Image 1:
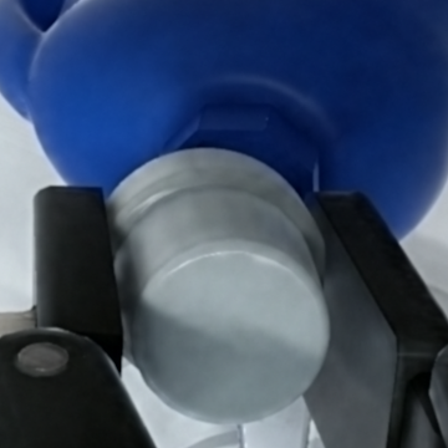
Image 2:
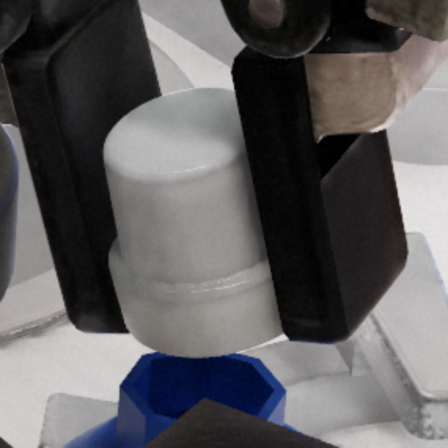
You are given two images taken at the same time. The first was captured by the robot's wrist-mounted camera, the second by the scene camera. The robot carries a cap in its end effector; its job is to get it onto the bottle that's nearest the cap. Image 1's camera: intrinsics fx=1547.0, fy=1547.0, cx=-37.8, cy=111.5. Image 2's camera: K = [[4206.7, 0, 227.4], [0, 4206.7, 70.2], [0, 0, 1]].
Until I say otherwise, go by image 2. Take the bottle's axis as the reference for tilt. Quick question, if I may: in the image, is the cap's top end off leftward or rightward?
It is off 16° leftward.

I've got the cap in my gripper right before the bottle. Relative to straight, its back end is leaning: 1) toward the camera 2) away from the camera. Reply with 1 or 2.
1

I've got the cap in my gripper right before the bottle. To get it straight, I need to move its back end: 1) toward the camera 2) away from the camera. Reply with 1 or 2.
2

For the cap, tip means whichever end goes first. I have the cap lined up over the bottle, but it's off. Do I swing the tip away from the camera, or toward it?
Toward the camera.

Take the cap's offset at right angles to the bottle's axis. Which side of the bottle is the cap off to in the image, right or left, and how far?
Right, 2.2 mm

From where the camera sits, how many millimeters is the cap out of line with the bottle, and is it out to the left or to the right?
2.2 mm, to the right

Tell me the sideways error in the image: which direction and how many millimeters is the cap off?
Right, 2.2 mm
